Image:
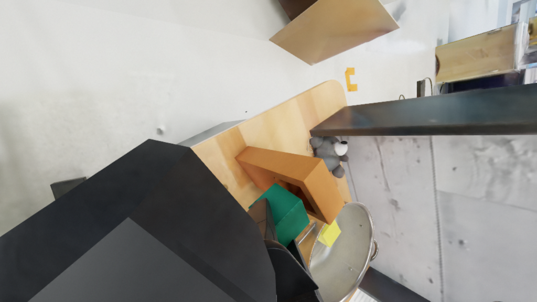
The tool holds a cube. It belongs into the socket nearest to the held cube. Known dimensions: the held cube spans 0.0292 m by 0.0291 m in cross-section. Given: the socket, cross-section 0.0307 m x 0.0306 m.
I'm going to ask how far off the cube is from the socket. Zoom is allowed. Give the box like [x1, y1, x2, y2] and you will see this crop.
[260, 150, 360, 250]
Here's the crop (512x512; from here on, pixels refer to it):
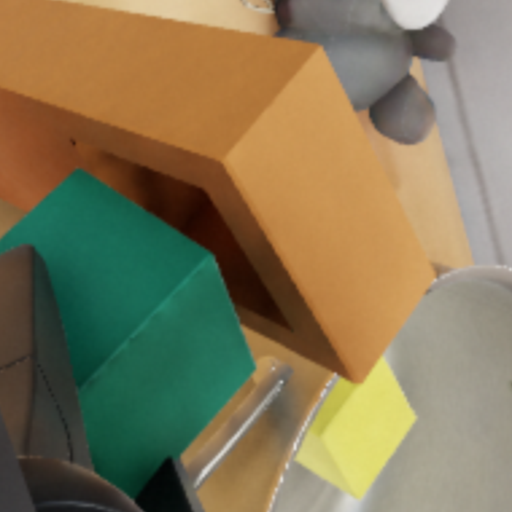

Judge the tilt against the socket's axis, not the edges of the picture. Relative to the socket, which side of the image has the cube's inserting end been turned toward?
Right

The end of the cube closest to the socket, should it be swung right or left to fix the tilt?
It should be swung left.

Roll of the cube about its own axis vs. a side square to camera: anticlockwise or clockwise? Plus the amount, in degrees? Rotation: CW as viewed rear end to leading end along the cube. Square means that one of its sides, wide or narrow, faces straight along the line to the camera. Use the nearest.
36 degrees anticlockwise

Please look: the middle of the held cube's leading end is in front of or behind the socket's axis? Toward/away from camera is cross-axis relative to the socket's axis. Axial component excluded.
behind

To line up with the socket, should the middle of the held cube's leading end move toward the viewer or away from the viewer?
toward

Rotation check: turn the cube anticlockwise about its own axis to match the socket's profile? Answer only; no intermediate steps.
yes

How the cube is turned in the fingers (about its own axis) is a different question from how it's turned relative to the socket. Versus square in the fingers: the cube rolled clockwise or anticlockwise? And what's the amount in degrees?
14 degrees clockwise
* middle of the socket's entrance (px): (176, 231)
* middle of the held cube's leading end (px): (167, 264)
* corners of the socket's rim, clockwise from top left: (68, 137), (204, 189), (294, 333), (155, 263)
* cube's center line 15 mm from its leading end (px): (99, 334)
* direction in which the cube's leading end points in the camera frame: [0.72, -0.59, 0.36]
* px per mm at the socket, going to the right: 6.9
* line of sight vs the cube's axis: 74 degrees
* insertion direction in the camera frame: [0.67, -0.64, 0.37]
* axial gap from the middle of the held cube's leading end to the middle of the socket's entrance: 3.0 mm
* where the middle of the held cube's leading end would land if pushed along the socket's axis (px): (179, 250)
